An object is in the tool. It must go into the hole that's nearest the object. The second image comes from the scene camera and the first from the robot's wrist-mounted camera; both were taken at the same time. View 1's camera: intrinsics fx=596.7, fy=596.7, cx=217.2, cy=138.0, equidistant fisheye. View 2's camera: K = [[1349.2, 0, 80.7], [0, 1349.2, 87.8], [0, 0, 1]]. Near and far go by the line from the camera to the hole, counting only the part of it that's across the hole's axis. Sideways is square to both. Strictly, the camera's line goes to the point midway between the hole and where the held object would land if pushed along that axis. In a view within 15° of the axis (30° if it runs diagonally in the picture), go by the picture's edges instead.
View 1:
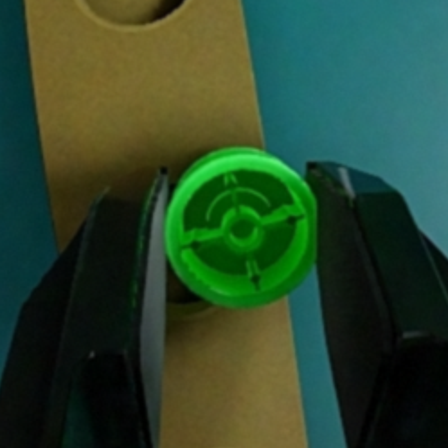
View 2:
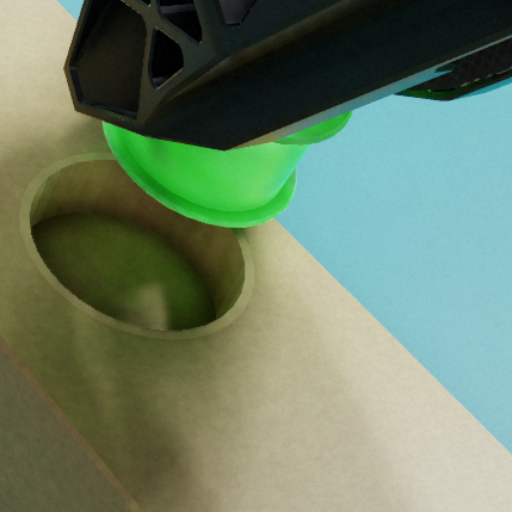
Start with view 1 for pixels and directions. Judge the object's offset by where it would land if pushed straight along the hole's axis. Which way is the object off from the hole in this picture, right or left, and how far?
Right, 12.3 mm

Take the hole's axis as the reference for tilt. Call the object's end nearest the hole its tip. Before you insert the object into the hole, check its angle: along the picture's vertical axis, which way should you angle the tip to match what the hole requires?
Down

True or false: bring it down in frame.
True

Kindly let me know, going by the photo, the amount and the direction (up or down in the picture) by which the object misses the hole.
Up, 7.8 mm

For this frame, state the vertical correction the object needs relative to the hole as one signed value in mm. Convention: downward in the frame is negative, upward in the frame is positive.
-7.8 mm
